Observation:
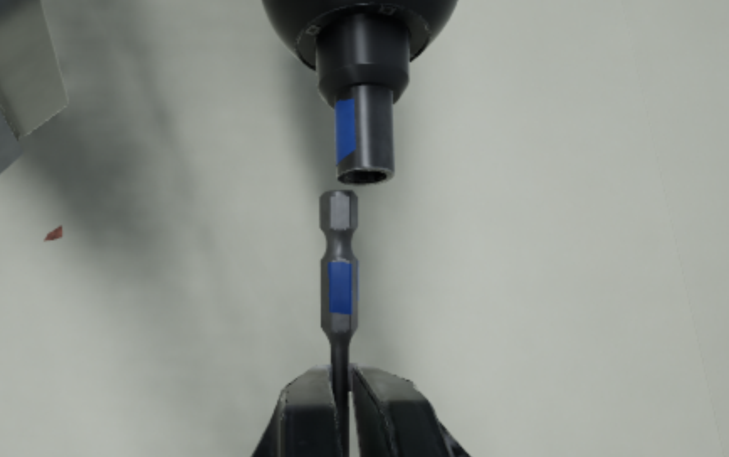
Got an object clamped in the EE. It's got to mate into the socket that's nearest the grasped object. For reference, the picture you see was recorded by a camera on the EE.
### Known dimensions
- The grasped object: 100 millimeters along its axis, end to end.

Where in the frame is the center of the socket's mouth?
(365, 177)
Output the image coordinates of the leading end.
(338, 190)
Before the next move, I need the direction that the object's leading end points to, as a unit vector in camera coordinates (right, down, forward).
[-0.02, -0.99, -0.14]
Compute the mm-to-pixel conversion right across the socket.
5.7
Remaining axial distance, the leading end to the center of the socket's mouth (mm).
1.2 mm
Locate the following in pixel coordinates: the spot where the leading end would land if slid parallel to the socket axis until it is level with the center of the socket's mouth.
(338, 184)
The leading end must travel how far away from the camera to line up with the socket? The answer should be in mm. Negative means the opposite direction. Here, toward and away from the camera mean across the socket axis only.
-3.3
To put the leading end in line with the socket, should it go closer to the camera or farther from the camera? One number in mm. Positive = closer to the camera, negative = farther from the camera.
3.3
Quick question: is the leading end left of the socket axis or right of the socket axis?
left
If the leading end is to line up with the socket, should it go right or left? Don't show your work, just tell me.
right
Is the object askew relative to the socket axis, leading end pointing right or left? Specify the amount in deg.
right, 1.4°
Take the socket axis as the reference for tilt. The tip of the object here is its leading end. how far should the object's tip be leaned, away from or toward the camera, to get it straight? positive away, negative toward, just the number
+13.1°
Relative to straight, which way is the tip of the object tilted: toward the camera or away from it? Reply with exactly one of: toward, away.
toward
